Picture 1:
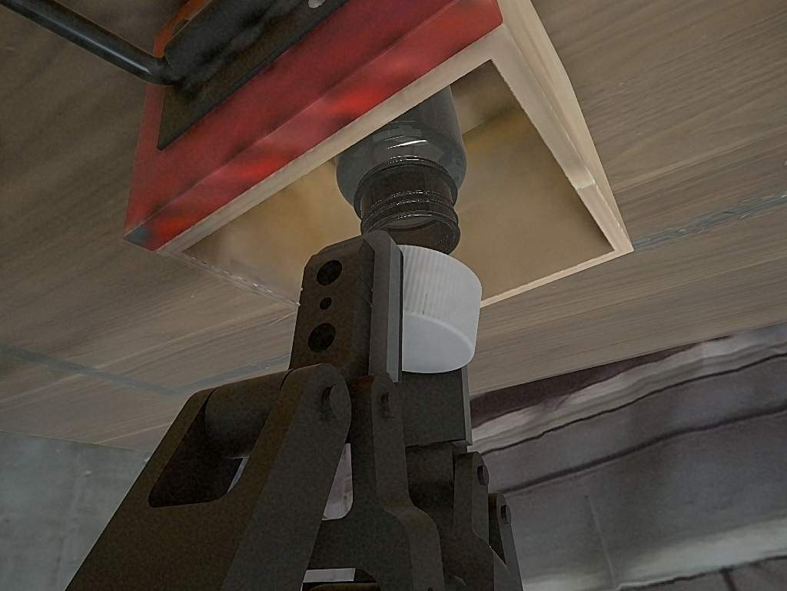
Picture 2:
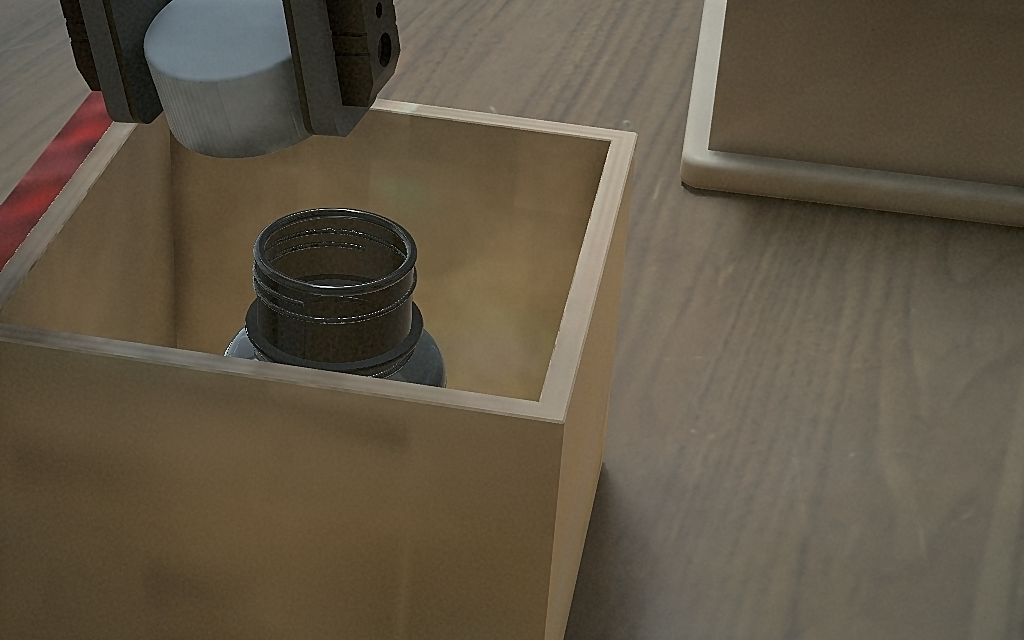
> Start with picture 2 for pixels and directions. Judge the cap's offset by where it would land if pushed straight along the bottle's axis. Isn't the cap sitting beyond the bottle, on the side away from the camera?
Yes

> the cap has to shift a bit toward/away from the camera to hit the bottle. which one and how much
toward, 13 mm

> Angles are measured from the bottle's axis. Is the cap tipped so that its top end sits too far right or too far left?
left

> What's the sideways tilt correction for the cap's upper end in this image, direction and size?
Right, 14°

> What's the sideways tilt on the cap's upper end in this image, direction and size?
Left, 14°

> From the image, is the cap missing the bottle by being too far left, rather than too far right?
Yes

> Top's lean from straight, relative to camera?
9° toward the camera.
